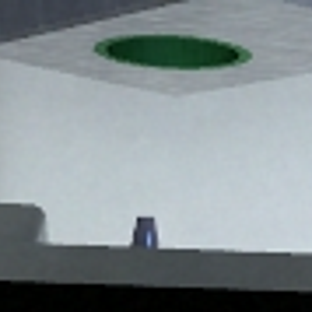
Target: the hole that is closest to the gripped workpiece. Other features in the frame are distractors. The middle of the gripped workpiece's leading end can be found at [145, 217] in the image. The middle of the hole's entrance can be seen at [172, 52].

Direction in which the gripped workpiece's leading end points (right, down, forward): [0.03, -1.00, -0.07]
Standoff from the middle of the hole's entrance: 13.6 mm
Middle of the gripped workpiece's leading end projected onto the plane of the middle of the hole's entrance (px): [152, 46]
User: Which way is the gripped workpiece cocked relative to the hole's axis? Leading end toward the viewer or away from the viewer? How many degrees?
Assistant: Toward, 4°
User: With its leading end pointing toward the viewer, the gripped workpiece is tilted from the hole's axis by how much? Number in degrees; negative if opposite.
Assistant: +4
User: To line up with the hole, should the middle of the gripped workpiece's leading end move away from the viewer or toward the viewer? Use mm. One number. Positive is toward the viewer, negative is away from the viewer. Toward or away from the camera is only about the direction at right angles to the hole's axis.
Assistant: -1.9
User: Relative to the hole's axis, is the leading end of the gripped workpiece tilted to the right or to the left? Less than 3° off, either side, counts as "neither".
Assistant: neither
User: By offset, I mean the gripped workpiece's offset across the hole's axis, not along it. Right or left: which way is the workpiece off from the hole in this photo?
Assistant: It's off to the left.
